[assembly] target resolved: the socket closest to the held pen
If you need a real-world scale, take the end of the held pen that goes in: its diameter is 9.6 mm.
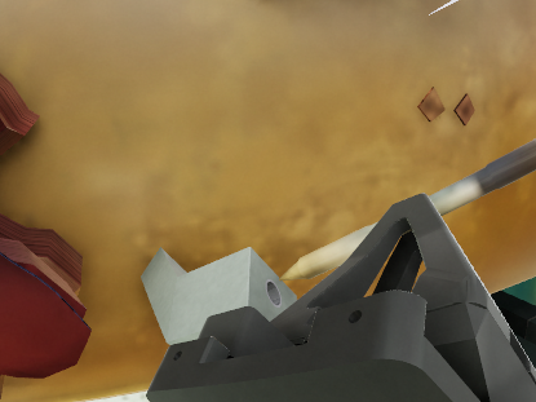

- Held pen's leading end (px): [279, 279]
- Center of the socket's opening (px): [273, 293]
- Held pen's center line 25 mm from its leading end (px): [328, 257]
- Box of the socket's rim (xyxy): [266, 281, 280, 305]
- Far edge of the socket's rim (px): [278, 291]
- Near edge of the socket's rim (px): [268, 295]
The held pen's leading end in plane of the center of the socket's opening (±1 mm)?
Yes
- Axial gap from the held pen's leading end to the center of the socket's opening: 1 mm
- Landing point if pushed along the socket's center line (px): [278, 280]
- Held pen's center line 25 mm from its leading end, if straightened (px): [332, 258]
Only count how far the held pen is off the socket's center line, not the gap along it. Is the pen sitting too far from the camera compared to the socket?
Yes
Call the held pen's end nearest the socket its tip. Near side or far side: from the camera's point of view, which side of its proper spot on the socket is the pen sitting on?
Far side
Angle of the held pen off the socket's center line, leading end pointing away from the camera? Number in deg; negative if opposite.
8
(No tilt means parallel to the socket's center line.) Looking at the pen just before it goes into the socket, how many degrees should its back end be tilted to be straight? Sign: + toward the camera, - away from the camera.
-8°
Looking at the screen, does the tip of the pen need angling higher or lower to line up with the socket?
Higher
